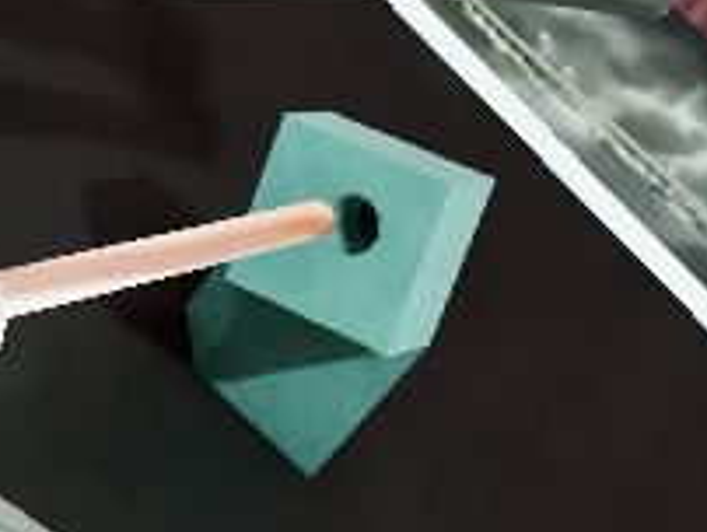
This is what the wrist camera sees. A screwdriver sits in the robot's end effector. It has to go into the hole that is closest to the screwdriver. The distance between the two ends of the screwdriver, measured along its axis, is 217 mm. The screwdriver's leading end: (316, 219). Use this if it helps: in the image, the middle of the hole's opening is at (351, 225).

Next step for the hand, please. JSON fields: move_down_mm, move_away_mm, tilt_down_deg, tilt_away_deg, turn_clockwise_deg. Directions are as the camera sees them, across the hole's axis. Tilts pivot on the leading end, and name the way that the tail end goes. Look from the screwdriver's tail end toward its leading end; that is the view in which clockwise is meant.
{"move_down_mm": 1.8, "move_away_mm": -3.4, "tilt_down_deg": 0, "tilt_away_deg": 1, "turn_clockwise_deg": 0}
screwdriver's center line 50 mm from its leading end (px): (170, 243)
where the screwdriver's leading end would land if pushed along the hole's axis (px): (329, 217)
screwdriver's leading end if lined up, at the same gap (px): (339, 227)
